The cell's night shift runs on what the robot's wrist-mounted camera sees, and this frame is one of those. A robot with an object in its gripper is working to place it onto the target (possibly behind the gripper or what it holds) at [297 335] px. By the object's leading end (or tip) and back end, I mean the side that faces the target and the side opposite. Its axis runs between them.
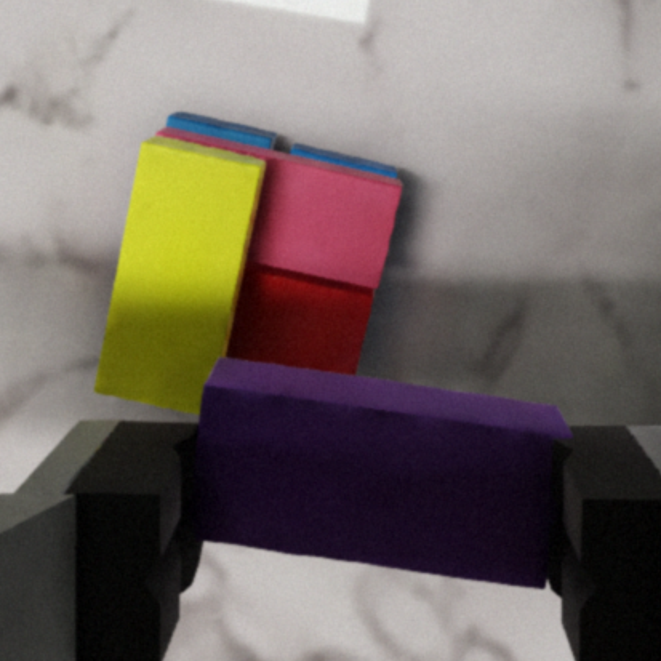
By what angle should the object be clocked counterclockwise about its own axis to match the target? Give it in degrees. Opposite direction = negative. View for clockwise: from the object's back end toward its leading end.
-4

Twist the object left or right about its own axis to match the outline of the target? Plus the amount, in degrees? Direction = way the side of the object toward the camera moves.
Right, 4 degrees

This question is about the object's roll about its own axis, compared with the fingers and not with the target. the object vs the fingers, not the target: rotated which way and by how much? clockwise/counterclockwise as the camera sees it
clockwise, 8°

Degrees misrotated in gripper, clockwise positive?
+8°

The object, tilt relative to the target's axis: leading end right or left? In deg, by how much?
Right, 1 degree

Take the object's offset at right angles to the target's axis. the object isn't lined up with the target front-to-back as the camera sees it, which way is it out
forward, toward the camera

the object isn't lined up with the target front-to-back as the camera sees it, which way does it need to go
back, away from the camera

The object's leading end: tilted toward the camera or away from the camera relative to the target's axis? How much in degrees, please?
0 degrees

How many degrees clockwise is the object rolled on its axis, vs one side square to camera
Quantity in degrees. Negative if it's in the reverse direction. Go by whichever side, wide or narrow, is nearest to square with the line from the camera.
+8

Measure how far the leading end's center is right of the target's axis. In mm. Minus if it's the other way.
+13.5

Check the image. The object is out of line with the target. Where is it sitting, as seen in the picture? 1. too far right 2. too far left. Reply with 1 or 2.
1
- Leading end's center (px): (377, 451)
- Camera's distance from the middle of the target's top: 12.5 cm
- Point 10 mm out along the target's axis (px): (290, 364)
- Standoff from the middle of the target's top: 32.5 mm
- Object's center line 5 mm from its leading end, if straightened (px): (377, 478)
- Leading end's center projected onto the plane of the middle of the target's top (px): (376, 334)
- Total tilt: 1 degree
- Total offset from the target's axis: 13.7 mm
